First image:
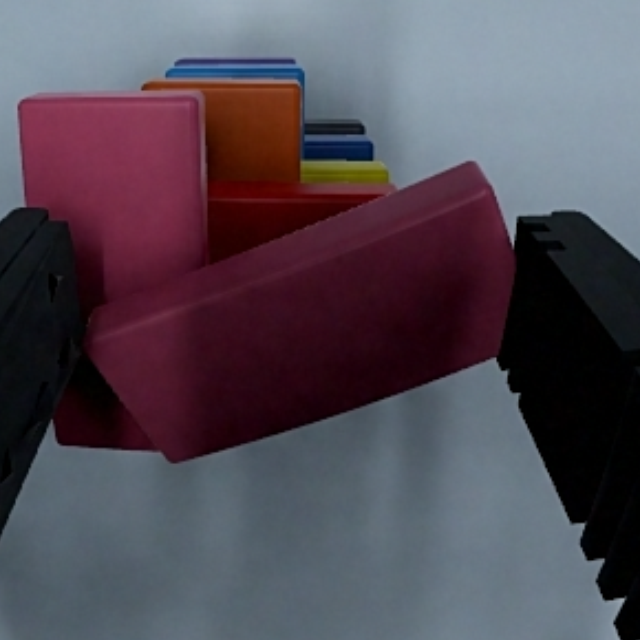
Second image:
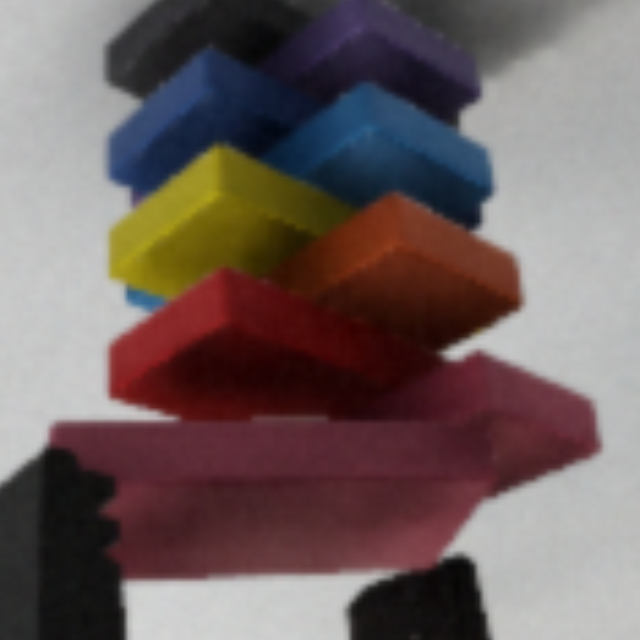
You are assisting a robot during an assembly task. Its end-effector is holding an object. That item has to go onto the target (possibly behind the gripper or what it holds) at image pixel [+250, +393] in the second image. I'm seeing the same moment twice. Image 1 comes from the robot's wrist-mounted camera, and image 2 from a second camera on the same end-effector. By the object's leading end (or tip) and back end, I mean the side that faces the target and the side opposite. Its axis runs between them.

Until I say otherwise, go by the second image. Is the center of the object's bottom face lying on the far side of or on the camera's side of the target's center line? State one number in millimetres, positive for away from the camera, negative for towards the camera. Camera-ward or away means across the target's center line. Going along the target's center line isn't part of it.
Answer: 0
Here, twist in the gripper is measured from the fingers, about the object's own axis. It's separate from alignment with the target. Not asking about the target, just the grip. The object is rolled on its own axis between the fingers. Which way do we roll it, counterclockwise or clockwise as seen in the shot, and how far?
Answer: Clockwise, 25°
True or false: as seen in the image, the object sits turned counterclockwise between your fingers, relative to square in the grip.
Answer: True
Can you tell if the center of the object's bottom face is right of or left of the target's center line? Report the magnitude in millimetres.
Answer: 0 mm
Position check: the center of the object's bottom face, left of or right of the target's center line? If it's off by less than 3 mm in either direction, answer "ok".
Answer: ok
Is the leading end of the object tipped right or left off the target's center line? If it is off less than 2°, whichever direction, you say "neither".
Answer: Left
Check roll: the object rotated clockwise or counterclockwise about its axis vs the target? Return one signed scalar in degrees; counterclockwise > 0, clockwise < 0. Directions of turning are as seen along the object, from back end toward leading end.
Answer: +26
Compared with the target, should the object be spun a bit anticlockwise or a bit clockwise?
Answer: clockwise
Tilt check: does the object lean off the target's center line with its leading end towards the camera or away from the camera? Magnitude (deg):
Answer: Away, 8°
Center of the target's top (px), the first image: [305, 276]
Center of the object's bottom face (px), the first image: [310, 310]
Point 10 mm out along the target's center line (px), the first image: [308, 311]
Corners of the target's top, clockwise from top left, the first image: [206, 191], [409, 195], [397, 351], [208, 349]
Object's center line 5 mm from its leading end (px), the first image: [312, 339]
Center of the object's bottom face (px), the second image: [255, 473]
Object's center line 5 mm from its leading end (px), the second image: [264, 517]
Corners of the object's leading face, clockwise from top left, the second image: [49, 417], [488, 417], [419, 518], [27, 529]
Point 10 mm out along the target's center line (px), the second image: [255, 484]
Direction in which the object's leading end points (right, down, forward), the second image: [-0.18, -0.86, 0.47]
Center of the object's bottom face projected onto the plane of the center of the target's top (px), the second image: [250, 391]
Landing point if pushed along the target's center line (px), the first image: [307, 278]
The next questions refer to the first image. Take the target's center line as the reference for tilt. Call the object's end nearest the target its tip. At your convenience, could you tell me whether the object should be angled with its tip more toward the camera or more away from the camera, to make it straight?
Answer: Away
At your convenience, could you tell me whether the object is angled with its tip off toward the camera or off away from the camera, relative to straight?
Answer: Toward
